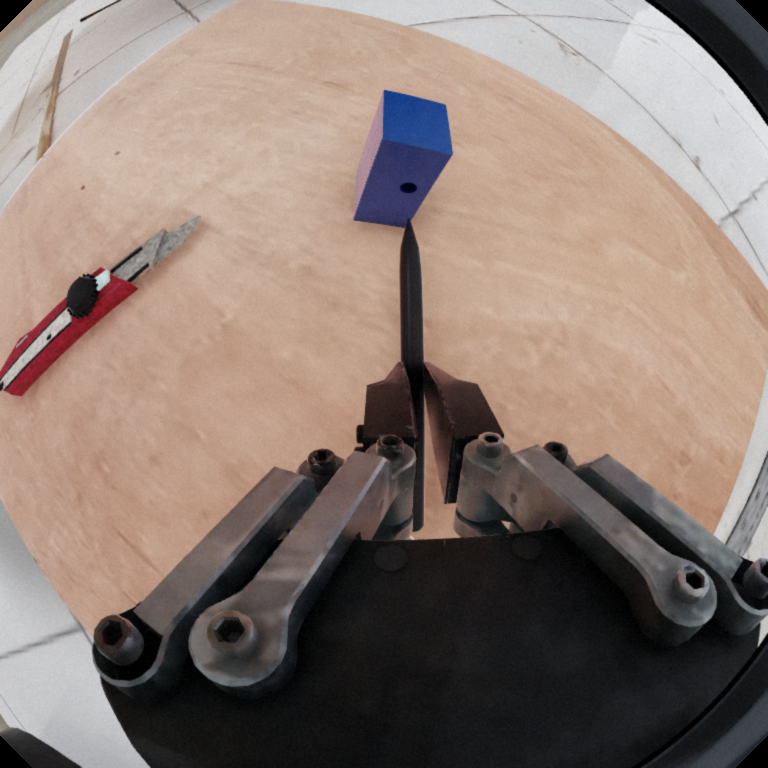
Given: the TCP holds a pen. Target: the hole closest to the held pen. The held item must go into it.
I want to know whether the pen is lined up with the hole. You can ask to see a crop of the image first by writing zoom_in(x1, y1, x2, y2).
zoom_in(360, 170, 490, 300)
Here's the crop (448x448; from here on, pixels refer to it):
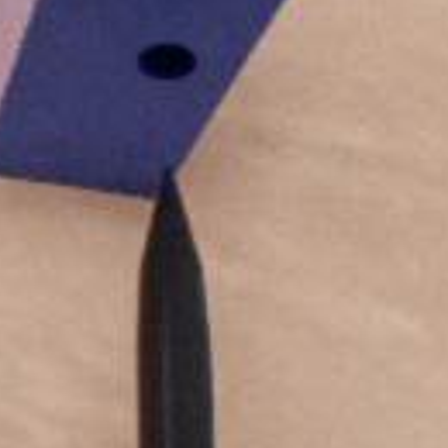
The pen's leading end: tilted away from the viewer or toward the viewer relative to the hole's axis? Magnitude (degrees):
Toward, 7°
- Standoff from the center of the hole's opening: 15 mm
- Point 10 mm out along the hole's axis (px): (168, 124)
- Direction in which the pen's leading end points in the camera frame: [-0.01, -1.00, 0.03]
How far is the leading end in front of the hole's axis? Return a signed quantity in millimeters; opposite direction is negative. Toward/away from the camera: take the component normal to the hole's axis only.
-2
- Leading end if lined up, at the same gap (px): (169, 158)
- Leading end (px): (167, 166)
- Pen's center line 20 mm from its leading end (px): (172, 318)
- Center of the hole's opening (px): (166, 62)
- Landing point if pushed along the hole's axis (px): (165, 71)
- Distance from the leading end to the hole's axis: 2 mm
